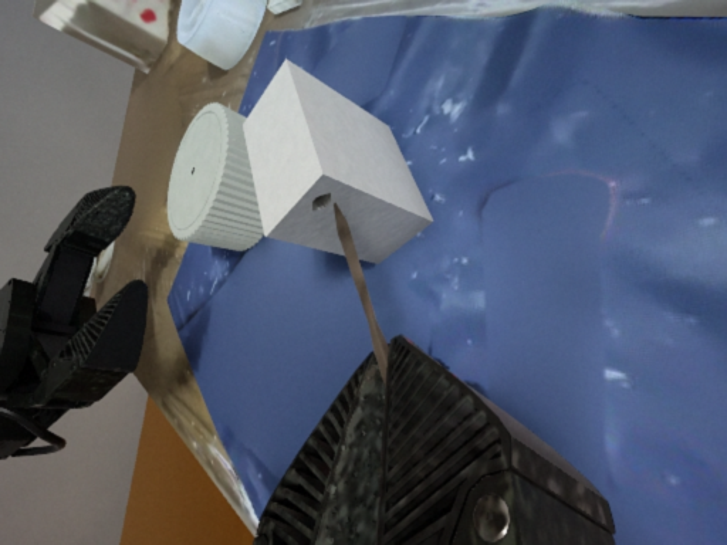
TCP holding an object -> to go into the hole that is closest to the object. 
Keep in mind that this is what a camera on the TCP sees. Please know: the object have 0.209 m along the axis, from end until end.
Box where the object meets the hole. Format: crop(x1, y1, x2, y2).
crop(260, 150, 410, 300)
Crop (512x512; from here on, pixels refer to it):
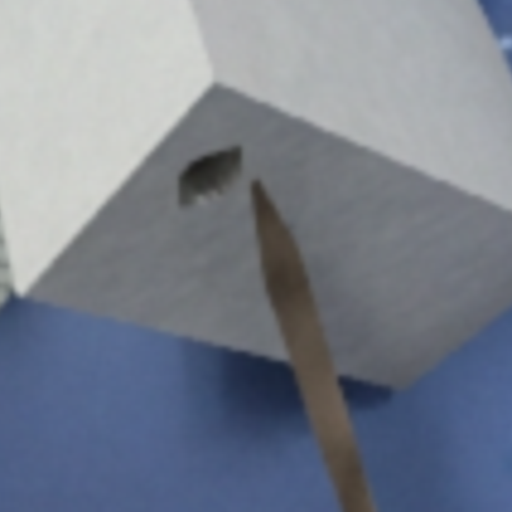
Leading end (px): (254, 183)
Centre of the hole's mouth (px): (210, 177)
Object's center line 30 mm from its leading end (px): (340, 451)
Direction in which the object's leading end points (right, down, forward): [-0.28, -0.84, 0.47]
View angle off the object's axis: 50°
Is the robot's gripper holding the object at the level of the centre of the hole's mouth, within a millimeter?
Yes
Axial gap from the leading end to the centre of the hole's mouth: 0.1 mm
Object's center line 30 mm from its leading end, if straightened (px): (341, 453)
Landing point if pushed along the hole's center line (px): (254, 181)
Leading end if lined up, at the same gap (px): (210, 178)
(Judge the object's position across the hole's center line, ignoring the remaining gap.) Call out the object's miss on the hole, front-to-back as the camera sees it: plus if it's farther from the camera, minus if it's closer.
+2.5 mm
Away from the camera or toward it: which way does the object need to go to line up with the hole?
toward
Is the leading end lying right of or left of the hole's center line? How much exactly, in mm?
Right, 3.9 mm
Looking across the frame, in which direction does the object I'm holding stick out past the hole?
To the right.
